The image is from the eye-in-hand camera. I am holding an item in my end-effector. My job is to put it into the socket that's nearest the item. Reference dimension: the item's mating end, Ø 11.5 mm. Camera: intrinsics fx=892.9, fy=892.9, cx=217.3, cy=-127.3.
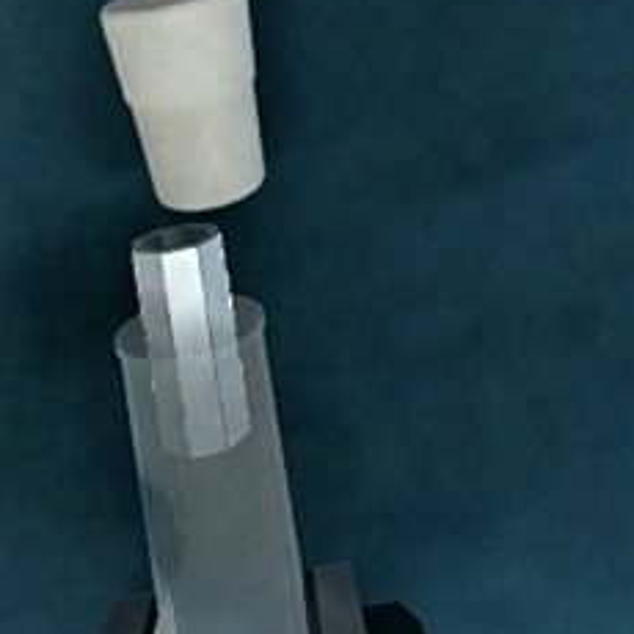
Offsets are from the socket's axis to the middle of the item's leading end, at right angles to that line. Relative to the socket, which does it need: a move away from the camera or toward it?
away
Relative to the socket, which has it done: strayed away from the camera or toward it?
toward
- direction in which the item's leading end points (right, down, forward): [-0.16, -0.98, 0.10]
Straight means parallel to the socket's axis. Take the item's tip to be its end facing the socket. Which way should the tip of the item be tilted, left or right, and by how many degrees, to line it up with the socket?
Left, 3 degrees
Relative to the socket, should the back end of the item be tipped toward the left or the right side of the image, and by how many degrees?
Toward the right side, 3 degrees
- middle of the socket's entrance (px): (211, 187)
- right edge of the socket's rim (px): (258, 176)
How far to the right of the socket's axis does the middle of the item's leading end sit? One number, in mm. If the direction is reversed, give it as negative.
-6.1
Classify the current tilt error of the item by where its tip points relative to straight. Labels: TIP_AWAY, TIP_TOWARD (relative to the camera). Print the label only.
TIP_AWAY
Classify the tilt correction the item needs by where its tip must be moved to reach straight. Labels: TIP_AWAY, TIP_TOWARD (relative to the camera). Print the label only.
TIP_TOWARD
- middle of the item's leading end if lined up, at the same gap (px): (218, 220)
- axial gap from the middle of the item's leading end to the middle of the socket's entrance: 4.6 mm
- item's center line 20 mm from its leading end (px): (200, 395)
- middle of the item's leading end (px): (175, 238)
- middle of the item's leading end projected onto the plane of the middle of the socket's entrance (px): (168, 204)
